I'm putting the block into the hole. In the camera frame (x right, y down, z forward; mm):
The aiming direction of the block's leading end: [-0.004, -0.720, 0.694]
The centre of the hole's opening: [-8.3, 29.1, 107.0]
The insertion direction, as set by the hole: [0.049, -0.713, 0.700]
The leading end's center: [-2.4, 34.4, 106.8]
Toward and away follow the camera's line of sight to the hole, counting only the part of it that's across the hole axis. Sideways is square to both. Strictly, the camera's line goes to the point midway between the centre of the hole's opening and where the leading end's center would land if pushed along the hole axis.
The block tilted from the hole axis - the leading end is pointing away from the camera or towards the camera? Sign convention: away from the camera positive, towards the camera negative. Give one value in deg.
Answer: 0
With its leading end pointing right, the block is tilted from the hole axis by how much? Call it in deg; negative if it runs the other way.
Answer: -3
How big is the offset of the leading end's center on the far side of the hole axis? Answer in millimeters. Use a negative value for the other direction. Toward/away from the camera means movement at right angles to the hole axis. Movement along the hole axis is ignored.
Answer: +3.1
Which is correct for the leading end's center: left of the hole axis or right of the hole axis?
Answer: right
